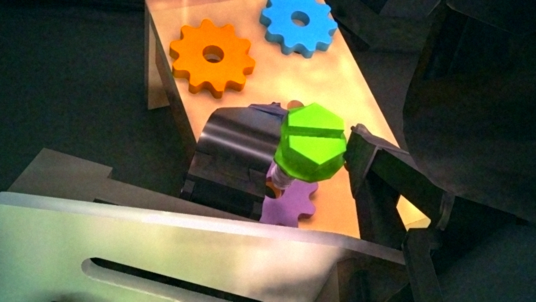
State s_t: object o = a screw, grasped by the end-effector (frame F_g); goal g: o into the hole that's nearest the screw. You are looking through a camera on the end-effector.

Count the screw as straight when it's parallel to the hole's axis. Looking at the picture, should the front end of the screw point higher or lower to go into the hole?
lower
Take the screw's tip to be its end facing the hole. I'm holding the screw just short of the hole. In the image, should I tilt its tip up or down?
Down
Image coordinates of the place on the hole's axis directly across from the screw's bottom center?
(283, 171)
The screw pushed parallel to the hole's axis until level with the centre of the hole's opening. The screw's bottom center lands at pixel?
(270, 195)
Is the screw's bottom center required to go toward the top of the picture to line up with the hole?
Yes
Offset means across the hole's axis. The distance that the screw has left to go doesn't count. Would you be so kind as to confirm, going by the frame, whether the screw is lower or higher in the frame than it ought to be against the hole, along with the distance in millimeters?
Lower, 4.9 mm
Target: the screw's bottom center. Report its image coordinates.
(281, 179)
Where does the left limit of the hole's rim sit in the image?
(261, 186)
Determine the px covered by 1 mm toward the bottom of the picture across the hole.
1.7
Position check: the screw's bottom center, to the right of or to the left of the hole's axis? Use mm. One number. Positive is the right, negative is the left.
-1.5
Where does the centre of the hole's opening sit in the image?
(273, 187)
